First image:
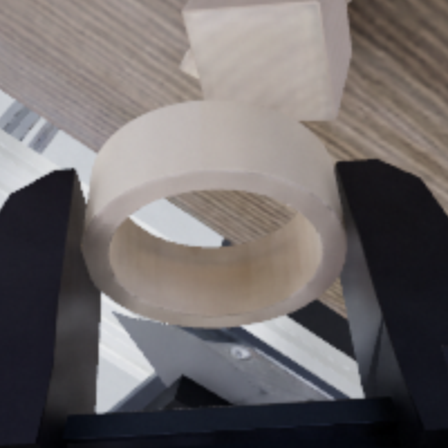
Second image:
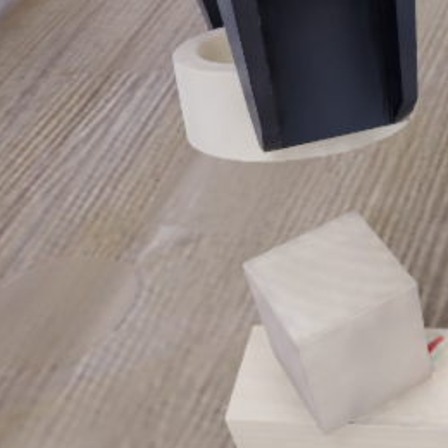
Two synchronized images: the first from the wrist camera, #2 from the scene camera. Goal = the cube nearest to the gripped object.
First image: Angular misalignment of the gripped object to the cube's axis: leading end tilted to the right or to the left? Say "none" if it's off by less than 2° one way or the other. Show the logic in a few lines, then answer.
Leading end at [213, 188]
10 mm back along its center line: [214, 234]
If it were straight, that would be at [197, 227]
The difference has a component of 19.0 px to the right
At about 6.18 px/mm, that's 19.0 / 6.18 = 3.1 mm
Its rear end leans asin(3.1 / 10) = 18° that way, so its leading end points to the left
Answer: left
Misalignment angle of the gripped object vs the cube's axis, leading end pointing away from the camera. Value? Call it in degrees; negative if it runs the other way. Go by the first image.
-3
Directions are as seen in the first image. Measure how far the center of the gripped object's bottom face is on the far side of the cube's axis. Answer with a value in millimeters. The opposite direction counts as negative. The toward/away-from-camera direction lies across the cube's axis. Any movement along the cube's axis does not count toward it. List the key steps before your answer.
The first image: leading end at [213, 188], cube at [259, 67]
The second image: leading end at [300, 120], cube at [327, 272]
Let g be the gap along the axis, d the offset away from the first image's camera, and s the offset to the right in the first image
s ≈ 0.5 mm
In the first image it looks 22.2 mm out along the axis: 0.53 g + 0.85 d = 22.2
In the second image it looks 27.8 mm out along the axis: 0.72 g - 0.15 d + 0.68 s = 27.8
Solving: g = 38.6 mm, d = 2.1 mm
Answer: +2.1
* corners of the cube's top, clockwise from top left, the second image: [239, 260], [355, 206], [422, 284], [295, 347]
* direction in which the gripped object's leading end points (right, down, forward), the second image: [0.10, 0.89, 0.44]
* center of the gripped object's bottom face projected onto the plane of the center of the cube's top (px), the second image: [337, 269]
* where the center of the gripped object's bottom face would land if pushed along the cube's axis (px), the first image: [259, 76]
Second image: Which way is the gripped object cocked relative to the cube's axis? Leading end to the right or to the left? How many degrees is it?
left, 6°
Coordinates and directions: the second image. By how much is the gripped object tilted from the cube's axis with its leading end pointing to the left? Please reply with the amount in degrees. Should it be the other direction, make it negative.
+6
